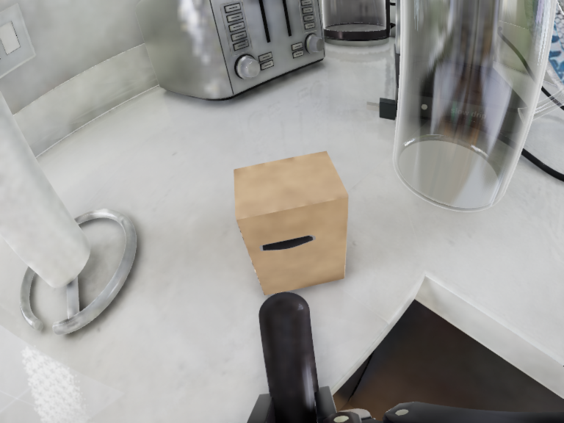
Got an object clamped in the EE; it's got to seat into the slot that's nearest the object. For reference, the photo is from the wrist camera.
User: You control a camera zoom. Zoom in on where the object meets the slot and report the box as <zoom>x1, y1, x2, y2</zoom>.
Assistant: <zoom>140, 133, 430, 423</zoom>
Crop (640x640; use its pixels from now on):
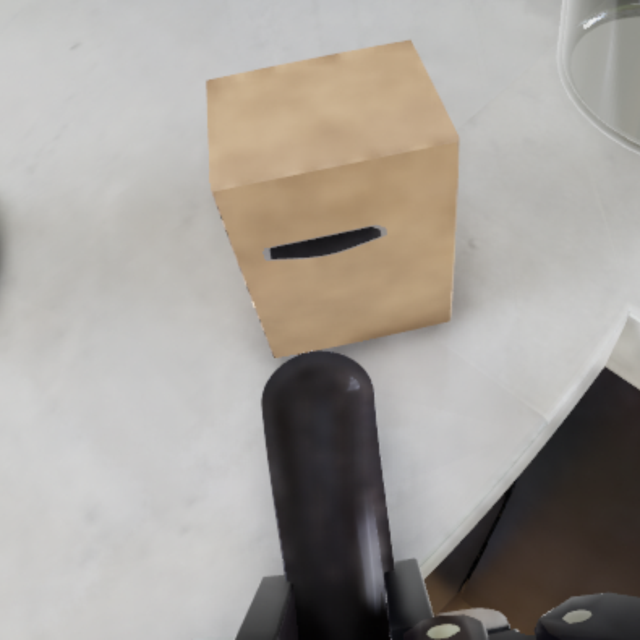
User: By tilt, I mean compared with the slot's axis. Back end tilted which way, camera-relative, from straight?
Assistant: Away from the camera.
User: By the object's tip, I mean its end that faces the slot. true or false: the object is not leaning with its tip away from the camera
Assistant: true
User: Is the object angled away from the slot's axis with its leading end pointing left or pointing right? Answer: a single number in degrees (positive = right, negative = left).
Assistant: 1
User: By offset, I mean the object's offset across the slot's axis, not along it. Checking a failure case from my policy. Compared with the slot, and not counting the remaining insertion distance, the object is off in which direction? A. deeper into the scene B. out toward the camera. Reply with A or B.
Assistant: A
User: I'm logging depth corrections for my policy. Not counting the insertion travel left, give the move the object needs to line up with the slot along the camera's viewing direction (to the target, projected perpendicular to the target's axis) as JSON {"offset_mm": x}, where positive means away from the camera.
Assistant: {"offset_mm": -15}
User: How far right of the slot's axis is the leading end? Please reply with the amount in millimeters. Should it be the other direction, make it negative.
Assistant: -8
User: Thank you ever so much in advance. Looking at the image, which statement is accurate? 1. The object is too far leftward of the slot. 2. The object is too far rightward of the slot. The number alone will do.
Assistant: 1
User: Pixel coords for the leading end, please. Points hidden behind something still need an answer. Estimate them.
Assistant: (311, 353)
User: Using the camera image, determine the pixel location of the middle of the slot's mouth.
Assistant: (325, 245)
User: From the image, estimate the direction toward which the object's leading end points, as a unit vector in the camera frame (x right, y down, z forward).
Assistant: [-0.13, -0.75, 0.65]
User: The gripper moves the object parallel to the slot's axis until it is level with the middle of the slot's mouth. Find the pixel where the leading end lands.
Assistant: (300, 289)
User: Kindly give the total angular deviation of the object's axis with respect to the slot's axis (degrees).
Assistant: 6°
